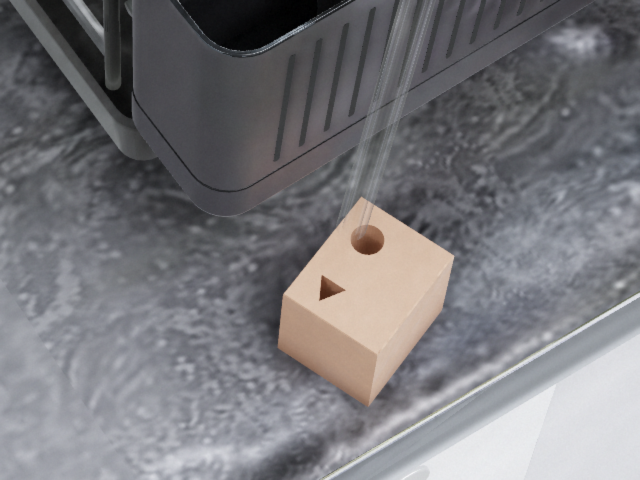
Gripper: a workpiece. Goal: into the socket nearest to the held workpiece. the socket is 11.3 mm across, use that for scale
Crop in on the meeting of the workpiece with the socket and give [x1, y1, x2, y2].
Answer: [290, 140, 410, 260]
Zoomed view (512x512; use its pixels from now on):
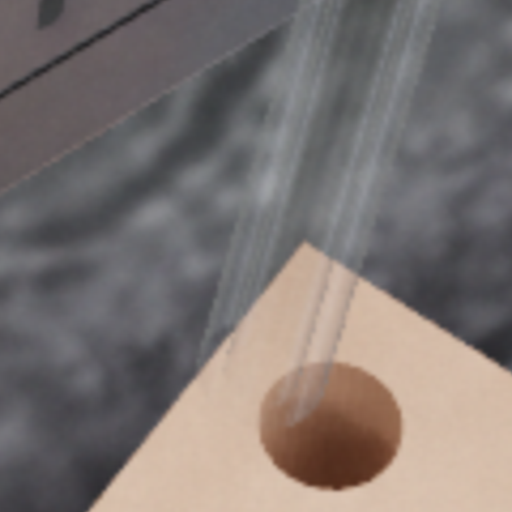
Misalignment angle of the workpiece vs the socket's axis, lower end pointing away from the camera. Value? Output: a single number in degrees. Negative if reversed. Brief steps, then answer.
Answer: Lower end at (260, 374)
30 mm back along its center line: (324, 157)
If it were straight, that would be at (288, 188)
The difference has a component of 37.5 px further from the camera
At about 11.56 px/mm, that's 37.5 / 11.56 = 3.2 mm
Its back end leans asin(3.2 / 30) = 6° that way, so its lower end points nearer to the camera
Answer: -6
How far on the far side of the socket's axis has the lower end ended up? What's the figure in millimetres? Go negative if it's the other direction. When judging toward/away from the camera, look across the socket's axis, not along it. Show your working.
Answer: Lower end at (260, 374), socket at (330, 425)
Gap along the axis ≈ 2.9 mm
Pushed straight in, it lands at (258, 392)
Its miss has a component of 22.0 px further from the camera
Scale that way ≈ 11.31 px/mm
Offset = 22.0 / 11.31 = 1.9 mm
Answer: 1.9
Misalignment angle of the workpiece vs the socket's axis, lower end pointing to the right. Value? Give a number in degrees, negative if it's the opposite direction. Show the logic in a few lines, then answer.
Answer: Lower end at (260, 374)
30 mm back along its center line: (324, 157)
If it were straight, that would be at (288, 188)
The difference has a component of 31.0 px to the right
At about 13.26 px/mm, that's 31.0 / 13.26 = 2.3 mm
Its back end leans asin(2.3 / 30) = 4° that way, so its lower end points to the left
Answer: -4
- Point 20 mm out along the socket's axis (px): (350, 303)
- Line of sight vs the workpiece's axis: 35 degrees
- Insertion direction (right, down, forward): [-0.06, 0.46, 0.88]
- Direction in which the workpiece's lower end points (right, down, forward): [-0.15, 0.54, 0.83]
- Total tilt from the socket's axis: 8 degrees
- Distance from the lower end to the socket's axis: 6.3 mm
